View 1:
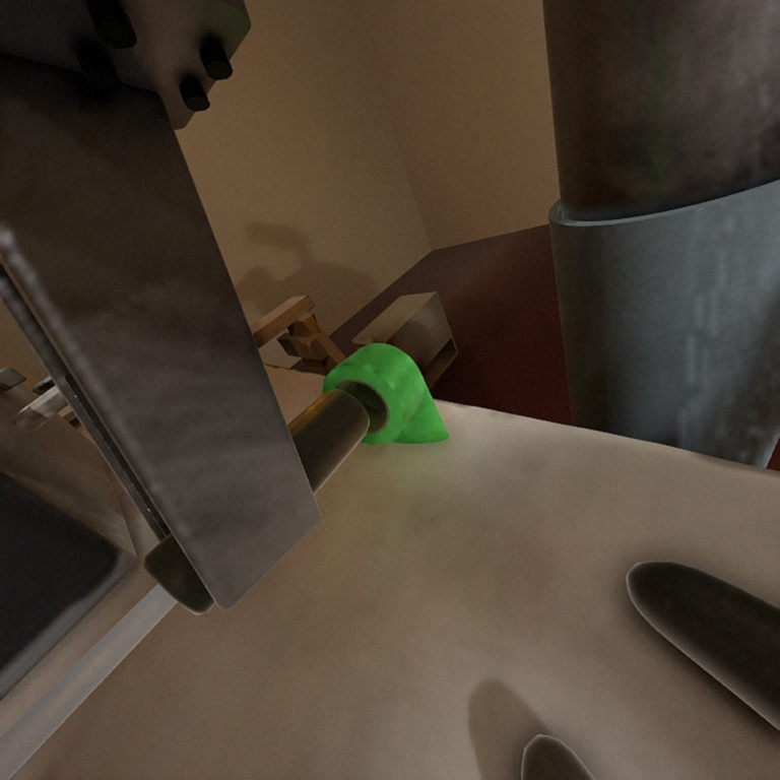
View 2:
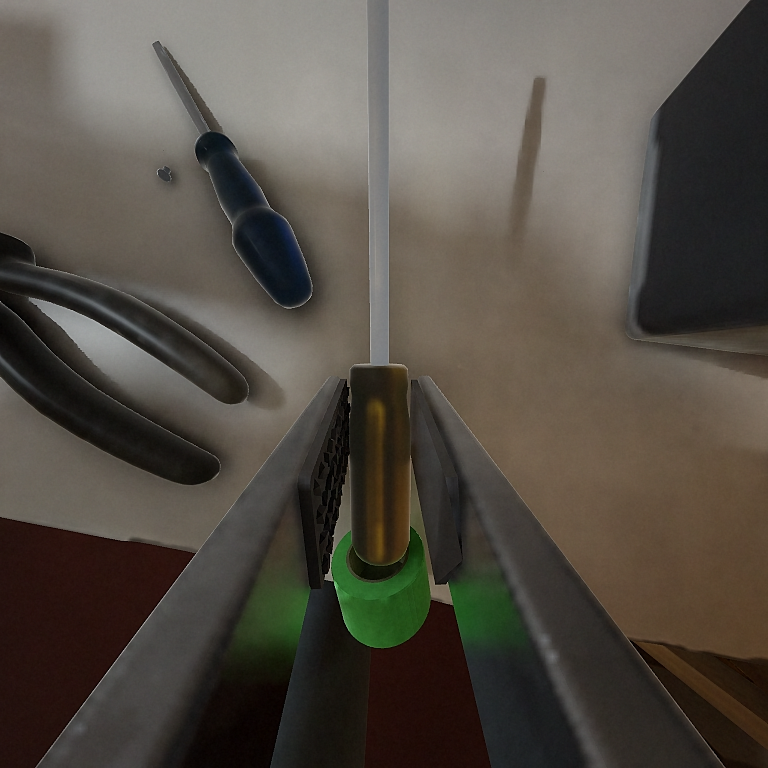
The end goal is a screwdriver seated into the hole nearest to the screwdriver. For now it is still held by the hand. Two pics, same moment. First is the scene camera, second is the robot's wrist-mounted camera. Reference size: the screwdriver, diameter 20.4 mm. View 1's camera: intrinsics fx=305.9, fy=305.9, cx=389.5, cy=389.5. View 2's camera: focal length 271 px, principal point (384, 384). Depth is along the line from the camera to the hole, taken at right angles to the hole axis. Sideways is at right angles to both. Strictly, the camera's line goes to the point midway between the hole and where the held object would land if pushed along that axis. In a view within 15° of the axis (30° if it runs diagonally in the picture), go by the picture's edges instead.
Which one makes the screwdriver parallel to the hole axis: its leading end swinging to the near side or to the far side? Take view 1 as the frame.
far side
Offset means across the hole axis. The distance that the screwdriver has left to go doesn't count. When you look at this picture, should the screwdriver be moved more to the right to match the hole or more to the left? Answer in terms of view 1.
right
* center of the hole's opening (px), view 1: (360, 407)
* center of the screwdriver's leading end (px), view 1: (350, 407)
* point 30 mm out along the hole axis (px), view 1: (308, 461)
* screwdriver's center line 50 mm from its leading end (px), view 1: (230, 530)
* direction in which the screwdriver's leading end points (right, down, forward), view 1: [0.51, -0.57, 0.65]
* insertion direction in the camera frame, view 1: [0.42, -0.47, 0.78]
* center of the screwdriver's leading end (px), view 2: (380, 549)
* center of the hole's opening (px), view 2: (377, 552)
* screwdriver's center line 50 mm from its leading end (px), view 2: (379, 411)
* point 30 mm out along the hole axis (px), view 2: (362, 481)
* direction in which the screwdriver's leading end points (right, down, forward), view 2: [0.01, 0.99, 0.16]
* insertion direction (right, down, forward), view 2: [0.16, 0.95, 0.26]
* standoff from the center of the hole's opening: 3 mm
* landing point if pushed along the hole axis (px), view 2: (382, 556)
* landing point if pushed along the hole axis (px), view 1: (355, 403)
